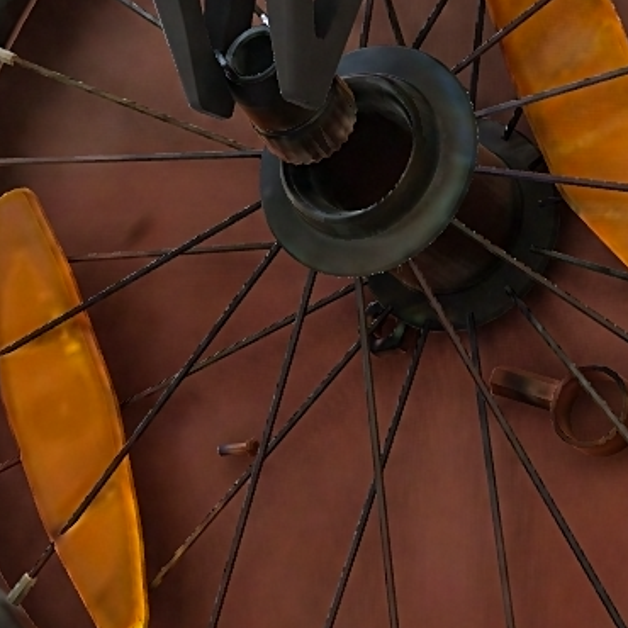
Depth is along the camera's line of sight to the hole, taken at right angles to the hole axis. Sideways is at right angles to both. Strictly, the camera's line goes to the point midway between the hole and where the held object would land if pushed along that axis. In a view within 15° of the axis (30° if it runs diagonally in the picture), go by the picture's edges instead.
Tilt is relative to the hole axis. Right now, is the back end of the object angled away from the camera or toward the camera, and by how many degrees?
Away from the camera, 7.4 degrees
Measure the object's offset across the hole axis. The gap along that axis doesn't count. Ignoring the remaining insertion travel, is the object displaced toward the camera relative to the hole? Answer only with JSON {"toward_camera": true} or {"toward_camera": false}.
{"toward_camera": false}
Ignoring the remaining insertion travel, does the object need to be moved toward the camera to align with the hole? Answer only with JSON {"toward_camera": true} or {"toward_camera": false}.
{"toward_camera": true}
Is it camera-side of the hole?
No.
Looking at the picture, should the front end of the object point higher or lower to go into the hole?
higher
